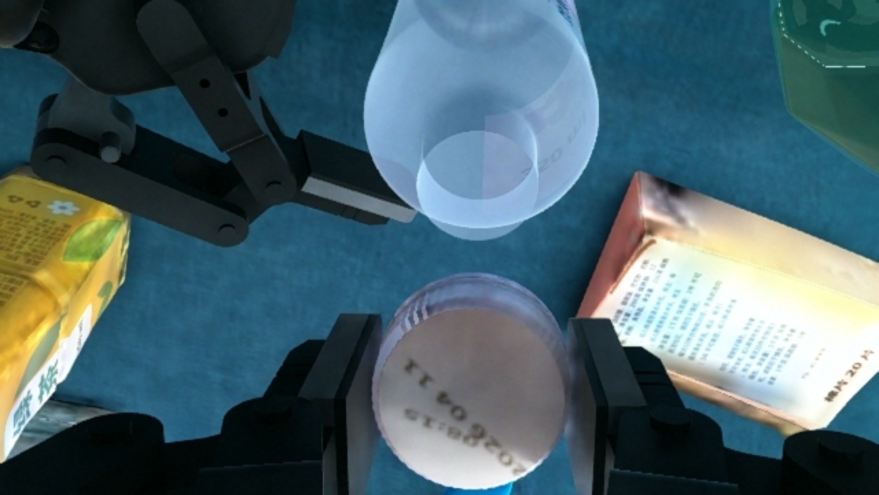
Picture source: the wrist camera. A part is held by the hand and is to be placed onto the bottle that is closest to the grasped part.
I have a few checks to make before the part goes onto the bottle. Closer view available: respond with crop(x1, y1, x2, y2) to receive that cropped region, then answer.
crop(220, 5, 710, 495)
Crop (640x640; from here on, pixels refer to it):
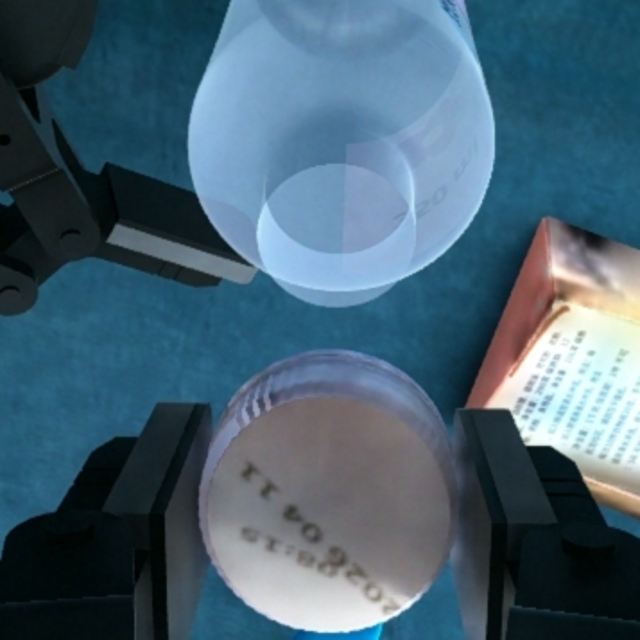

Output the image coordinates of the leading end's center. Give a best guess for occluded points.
(330, 468)

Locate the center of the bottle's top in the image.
(336, 237)

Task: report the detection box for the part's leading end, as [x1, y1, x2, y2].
[210, 349, 452, 582]

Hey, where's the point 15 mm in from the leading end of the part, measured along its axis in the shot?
(329, 504)

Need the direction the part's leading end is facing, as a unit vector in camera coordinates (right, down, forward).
[0.05, -0.16, 0.99]

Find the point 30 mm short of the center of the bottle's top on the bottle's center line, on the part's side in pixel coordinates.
(334, 336)

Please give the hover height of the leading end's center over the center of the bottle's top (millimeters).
38.4 mm

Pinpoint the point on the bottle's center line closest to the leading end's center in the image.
(333, 369)

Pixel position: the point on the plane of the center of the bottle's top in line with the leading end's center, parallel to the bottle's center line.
(334, 324)

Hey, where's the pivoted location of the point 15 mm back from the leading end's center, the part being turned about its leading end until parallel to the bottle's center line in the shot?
(329, 542)

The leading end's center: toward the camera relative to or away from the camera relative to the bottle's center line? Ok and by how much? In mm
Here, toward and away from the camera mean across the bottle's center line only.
away, 15.8 mm

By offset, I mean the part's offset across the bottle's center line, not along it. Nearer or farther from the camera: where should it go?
nearer

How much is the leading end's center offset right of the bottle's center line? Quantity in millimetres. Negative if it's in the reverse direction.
-0.1

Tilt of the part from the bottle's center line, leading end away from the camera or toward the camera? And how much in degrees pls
away, 20 degrees

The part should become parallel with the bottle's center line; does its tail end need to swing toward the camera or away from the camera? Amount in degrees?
away, 20 degrees
